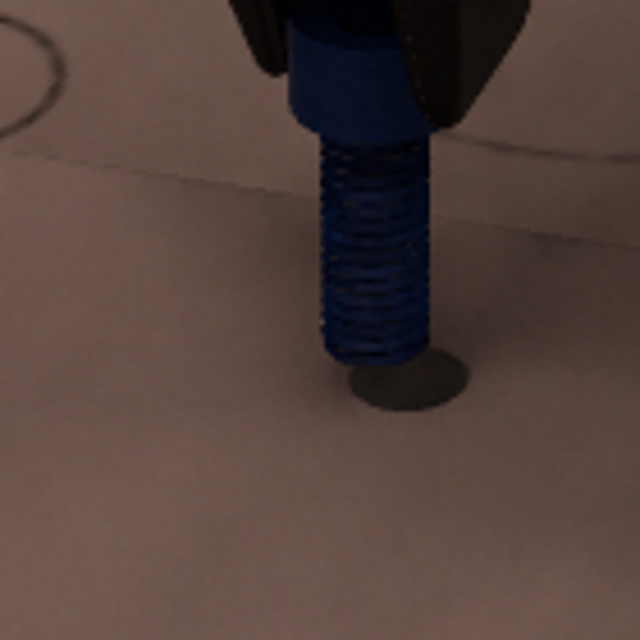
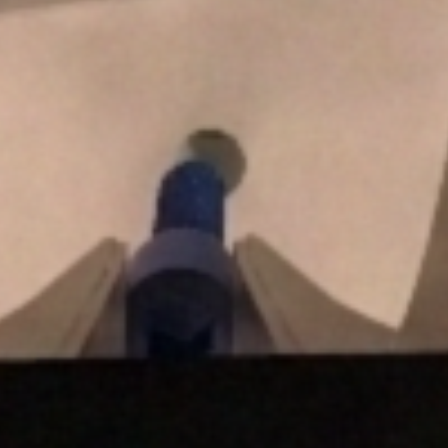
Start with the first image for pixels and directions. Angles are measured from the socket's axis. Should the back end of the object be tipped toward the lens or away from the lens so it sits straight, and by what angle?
Toward the lens, 4°
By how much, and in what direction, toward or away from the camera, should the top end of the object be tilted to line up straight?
4° toward the camera
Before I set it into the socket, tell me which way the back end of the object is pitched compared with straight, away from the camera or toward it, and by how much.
Away from the camera by 4°
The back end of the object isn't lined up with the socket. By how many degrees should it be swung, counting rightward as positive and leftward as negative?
-3°
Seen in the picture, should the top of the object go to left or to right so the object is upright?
left
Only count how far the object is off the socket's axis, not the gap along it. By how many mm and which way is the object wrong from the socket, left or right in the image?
2.4 mm left
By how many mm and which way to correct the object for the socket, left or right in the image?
2.4 mm right
